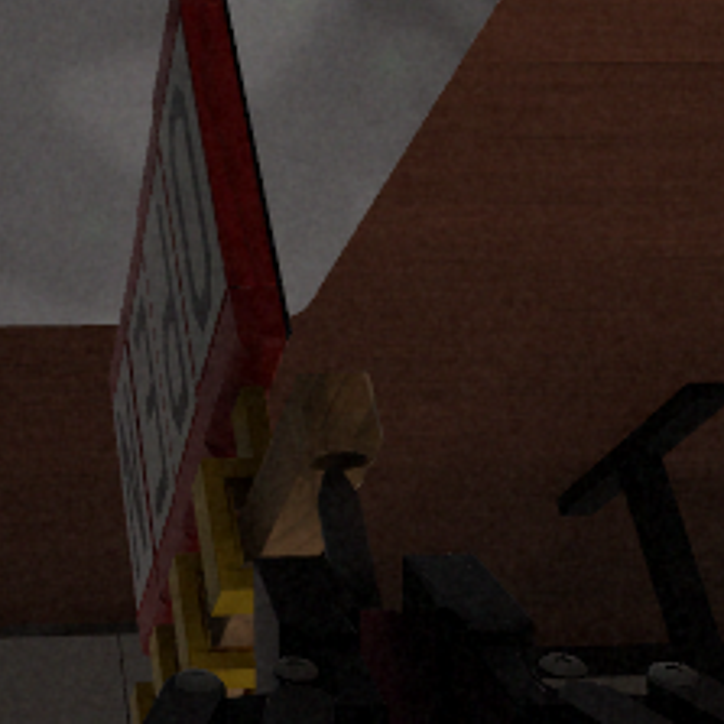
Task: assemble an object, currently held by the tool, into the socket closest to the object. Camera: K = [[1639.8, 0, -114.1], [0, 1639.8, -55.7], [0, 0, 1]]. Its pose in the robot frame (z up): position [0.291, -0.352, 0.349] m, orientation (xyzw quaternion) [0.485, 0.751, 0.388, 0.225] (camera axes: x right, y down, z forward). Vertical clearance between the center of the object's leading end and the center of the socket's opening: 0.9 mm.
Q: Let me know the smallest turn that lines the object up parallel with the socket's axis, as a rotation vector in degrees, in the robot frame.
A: [-4, 4, 0]
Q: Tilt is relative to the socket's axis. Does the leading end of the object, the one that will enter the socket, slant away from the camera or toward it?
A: away
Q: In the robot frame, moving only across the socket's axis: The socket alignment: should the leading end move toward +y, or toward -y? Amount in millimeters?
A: 0.8 mm +y
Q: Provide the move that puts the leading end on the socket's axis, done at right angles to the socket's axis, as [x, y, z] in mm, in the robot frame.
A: [-0.4, 0.8, 0.0]
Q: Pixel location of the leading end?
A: (332, 469)
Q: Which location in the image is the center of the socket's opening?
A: (338, 461)
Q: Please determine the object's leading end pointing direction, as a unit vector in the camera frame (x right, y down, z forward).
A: [0.00, -0.75, 0.67]
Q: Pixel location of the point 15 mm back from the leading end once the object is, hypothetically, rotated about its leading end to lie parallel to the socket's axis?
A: (358, 595)
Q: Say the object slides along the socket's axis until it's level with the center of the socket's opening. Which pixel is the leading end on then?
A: (330, 461)
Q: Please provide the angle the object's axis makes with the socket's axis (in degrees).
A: 5
